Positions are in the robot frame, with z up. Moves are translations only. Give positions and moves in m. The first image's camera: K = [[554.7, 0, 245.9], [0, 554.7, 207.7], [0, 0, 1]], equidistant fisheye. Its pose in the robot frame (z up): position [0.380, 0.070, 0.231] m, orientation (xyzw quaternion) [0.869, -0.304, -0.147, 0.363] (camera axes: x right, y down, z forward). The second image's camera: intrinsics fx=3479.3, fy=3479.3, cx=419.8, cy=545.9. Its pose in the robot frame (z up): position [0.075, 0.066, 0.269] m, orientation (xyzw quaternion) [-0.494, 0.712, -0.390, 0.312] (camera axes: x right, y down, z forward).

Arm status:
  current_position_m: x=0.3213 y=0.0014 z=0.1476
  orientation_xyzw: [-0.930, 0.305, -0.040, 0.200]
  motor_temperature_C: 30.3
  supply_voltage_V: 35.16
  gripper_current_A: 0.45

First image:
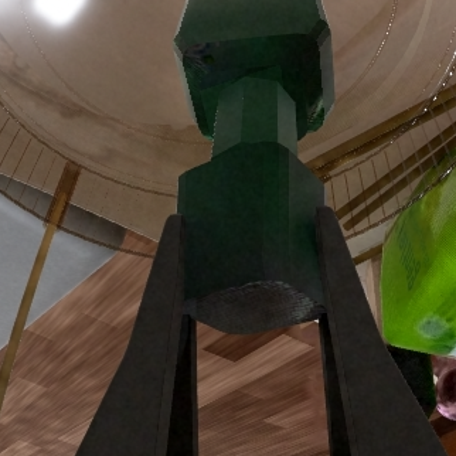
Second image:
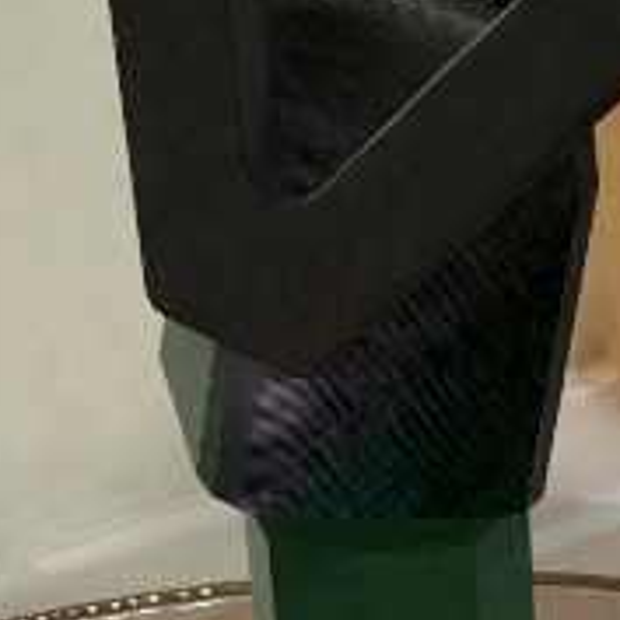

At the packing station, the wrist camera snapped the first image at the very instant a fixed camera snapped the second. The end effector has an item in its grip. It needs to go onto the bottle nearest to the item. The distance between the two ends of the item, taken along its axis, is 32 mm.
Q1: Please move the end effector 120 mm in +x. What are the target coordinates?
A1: x=0.4413 y=0.0014 z=0.1476
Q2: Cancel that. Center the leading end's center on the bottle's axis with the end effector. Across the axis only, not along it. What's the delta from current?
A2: x=-0.0020 y=-0.0020 z=0.0000
